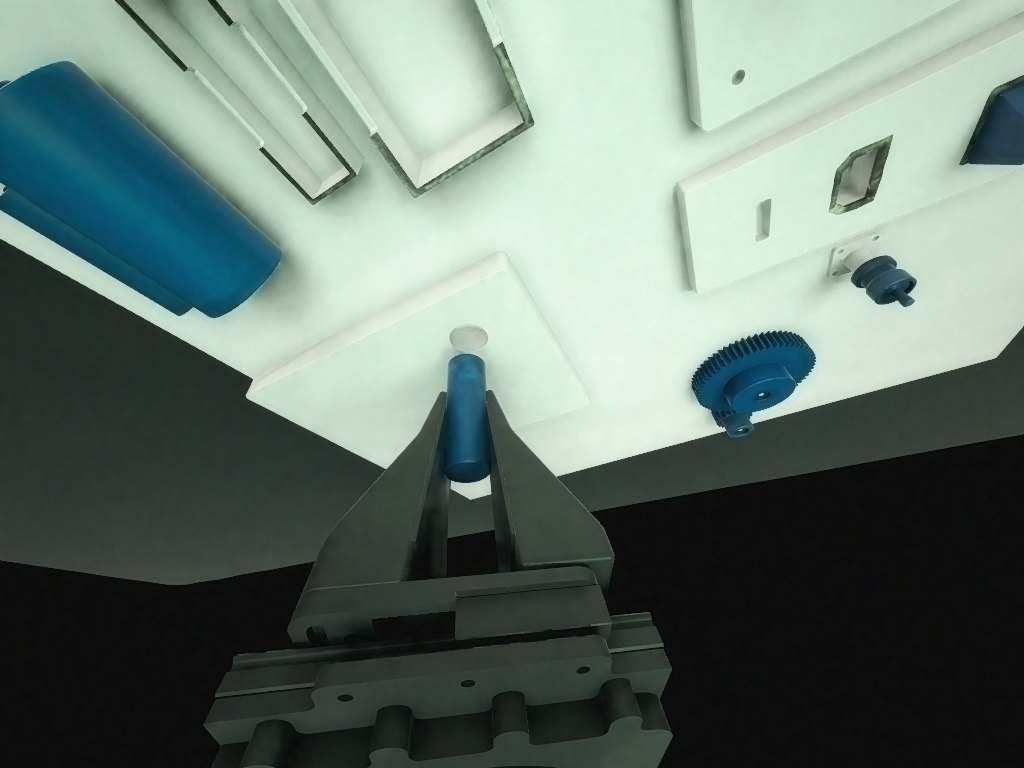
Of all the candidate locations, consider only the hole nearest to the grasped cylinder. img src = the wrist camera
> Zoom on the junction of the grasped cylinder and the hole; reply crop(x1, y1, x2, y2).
crop(350, 240, 580, 470)
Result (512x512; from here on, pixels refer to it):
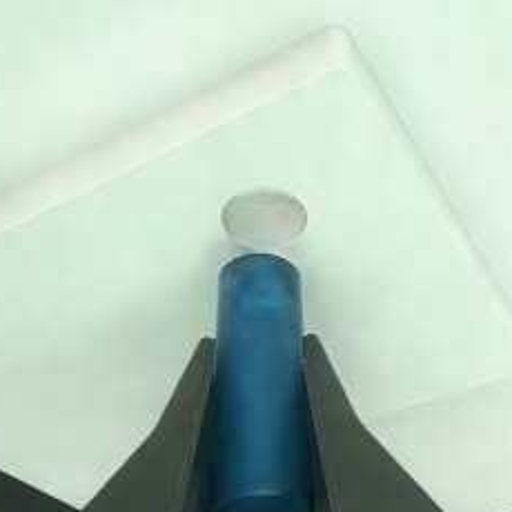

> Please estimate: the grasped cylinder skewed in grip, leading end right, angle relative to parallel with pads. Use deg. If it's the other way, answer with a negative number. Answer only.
0

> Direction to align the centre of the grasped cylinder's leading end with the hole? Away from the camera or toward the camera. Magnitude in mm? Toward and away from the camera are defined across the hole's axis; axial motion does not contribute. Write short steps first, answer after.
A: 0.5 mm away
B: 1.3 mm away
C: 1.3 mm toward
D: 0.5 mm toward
Leading end at [259, 281], hole at [264, 220]
Gap along the axis ≈ 15.1 mm
Pushed straight in, it lands at [260, 224]
Its miss has a component of 4.7 px away from the camera
Scale that way ≈ 3.53 px/mm
Offset = 4.7 / 3.53 = 1.3 mm
Answer: C

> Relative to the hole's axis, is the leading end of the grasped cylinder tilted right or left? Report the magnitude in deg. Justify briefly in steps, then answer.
Leading end at [259, 281]
30 mm back along its center line: [260, 411]
If it were straight, that would be at [258, 415]
The difference has a component of 2.4 px right
At about 5.99 px/mm, that's 2.4 / 5.99 = 0.4 mm
Its tail end leans asin(0.4 / 30) = 1° that way, so its leading end points left
Answer: 1 degree left

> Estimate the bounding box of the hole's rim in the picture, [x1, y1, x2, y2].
[221, 188, 306, 249]

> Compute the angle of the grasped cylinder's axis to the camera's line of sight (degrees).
47

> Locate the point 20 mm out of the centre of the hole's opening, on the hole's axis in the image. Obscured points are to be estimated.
[264, 296]
